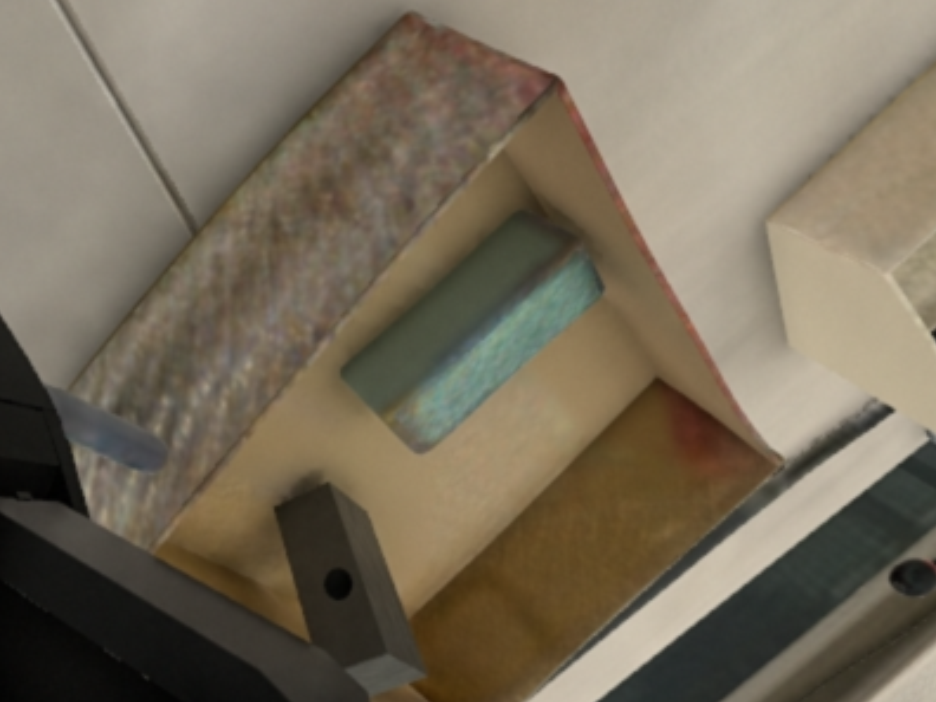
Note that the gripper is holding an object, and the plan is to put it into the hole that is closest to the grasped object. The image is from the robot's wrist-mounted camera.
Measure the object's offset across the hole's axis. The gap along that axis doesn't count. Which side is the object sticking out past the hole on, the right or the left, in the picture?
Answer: right

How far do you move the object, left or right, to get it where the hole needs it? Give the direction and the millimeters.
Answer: 7.2 mm left

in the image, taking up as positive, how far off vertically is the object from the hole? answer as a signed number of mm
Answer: -1.7 mm

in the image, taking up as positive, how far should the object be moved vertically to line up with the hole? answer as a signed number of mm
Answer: +1.7 mm

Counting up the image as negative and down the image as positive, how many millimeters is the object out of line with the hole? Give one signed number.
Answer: +1.7 mm

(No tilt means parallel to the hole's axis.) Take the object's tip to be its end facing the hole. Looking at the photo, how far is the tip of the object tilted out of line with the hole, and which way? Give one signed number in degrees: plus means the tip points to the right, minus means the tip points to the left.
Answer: 7°

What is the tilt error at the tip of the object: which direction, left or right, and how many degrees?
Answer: Right, 7°
